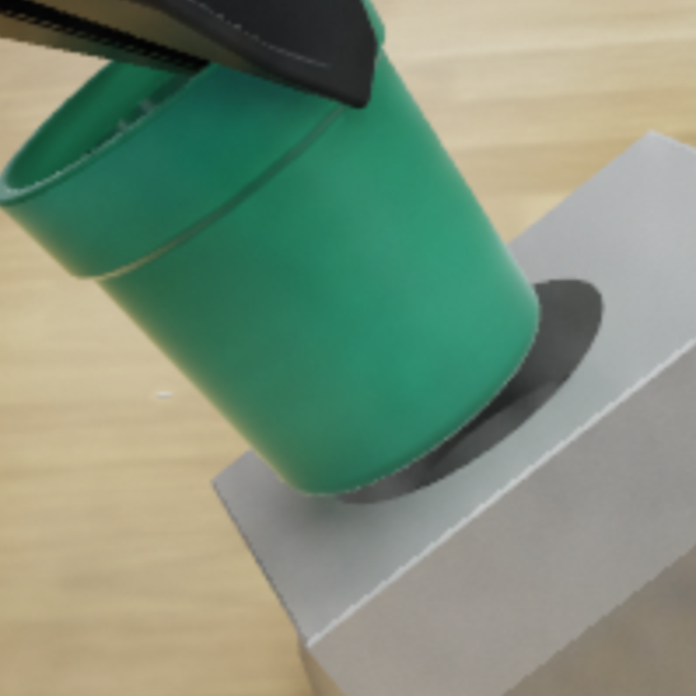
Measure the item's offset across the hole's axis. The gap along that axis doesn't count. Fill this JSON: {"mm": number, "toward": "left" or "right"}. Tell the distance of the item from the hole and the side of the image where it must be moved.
{"mm": 7.3, "toward": "right"}
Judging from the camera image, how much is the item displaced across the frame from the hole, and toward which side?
7.3 mm toward the left
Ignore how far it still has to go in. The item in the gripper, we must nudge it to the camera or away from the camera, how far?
To the camera, 5.6 mm.
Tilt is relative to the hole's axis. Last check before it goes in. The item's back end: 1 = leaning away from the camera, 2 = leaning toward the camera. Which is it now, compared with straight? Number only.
1
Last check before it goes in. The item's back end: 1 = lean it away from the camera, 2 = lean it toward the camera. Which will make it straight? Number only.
2
